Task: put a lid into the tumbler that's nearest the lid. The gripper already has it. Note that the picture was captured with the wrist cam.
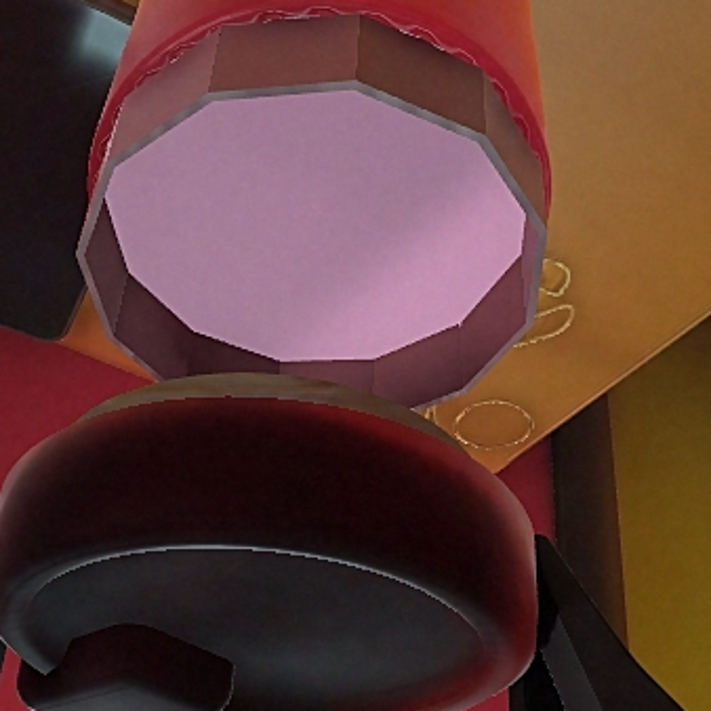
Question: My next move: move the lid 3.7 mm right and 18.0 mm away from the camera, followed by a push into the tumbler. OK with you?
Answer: No. That move goes the wrong way. Swing the lid's tail end 4 degrees towards the camera, pivoting on its leading end. Shift the lid 3.7 mm right and 18.0 mm towards the camera. Then slide it straight in.
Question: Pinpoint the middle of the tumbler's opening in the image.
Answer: (306, 288)
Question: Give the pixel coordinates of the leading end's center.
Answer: (264, 503)
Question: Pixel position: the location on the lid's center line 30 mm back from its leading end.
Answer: (247, 675)
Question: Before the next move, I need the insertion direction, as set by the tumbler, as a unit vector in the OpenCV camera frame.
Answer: [0.11, -0.84, 0.53]
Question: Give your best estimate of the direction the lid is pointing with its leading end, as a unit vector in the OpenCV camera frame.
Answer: [0.11, -0.88, 0.47]
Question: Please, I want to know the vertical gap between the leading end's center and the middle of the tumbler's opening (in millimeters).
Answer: 32.1 mm
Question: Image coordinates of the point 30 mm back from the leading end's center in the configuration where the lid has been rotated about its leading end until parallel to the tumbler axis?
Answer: (247, 670)
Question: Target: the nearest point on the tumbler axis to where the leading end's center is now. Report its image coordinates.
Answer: (293, 440)
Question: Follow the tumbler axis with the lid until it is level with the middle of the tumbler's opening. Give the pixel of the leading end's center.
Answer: (278, 358)
